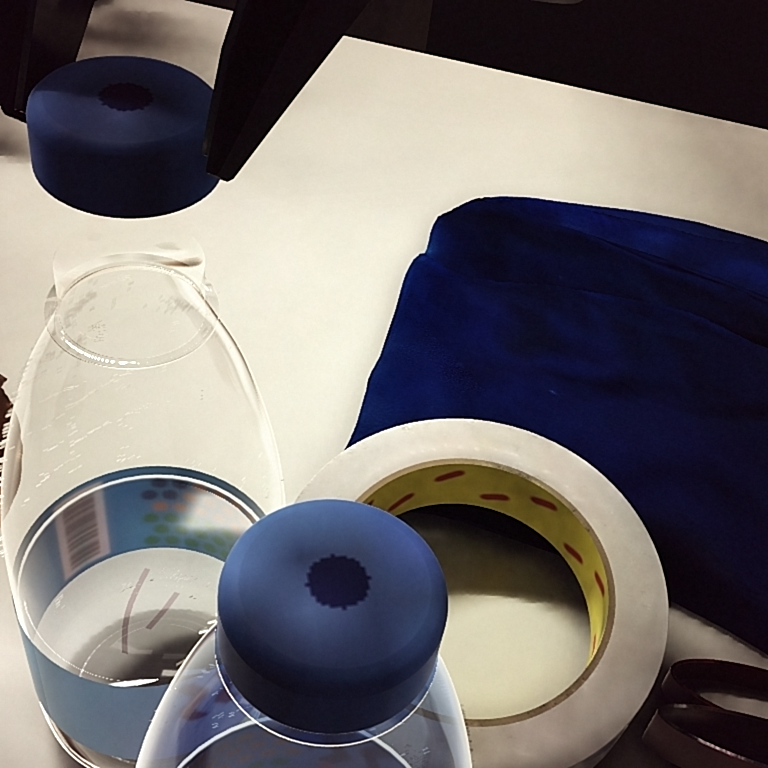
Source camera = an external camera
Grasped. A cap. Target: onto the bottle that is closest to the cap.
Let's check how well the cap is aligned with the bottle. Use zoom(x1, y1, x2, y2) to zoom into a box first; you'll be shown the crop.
zoom(0, 60, 400, 460)
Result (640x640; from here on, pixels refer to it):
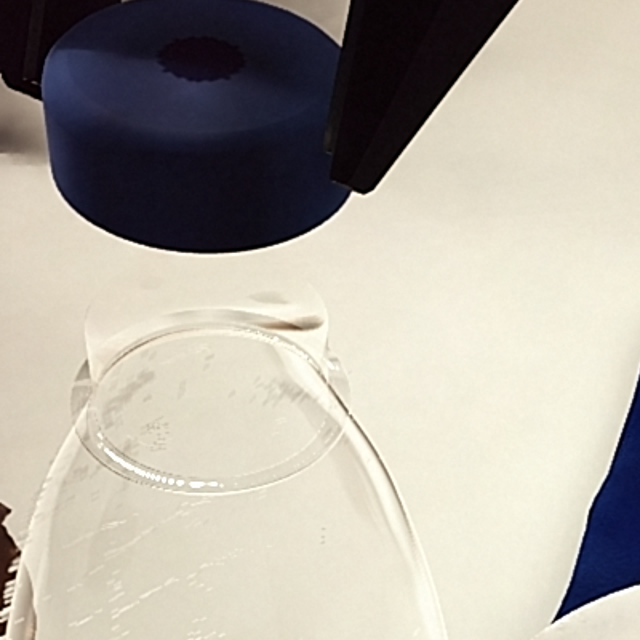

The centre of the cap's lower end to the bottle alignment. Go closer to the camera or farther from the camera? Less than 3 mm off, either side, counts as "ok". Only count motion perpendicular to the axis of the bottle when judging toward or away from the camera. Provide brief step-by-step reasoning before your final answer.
Lower end at (207, 167), bottle at (212, 392)
Gap along the axis ≈ 30.2 mm
Pushed straight on, it lands at (220, 383)
Its miss has a component of 8.3 px farther from the camera
Scale that way ≈ 5.49 px/mm
Offset = 8.3 / 5.49 = 1.5 mm
Answer: ok

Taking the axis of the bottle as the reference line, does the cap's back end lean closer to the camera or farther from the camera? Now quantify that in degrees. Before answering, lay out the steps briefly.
If it were straight, the cap would be seen about 57° from end-on
It's seen about 56° from end-on
Its back end leans 57 - 56 = 1° closer to the camera, so its lower end points farther from the camera
Answer: Closer, 1 deg

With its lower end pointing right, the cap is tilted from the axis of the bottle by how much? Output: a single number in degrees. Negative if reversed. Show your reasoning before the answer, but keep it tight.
Lower end at (207, 167)
10 mm back along its center line: (203, 84)
If it were straight, that would be at (201, 84)
The difference has a component of 1.5 px right
At about 10.03 px/mm, that's 1.5 / 10.03 = 0.1 mm
Its back end leans asin(0.1 / 10) = 1° that way, so its lower end points left
Answer: -1
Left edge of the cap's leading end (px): (51, 167)
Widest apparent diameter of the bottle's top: 281 px
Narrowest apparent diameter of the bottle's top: 178 px
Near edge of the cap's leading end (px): (213, 257)
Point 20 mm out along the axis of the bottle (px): (203, 254)
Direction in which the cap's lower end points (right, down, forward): [-0.13, 0.70, 0.70]
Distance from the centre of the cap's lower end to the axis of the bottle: 1.8 mm
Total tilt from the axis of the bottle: 1 deg
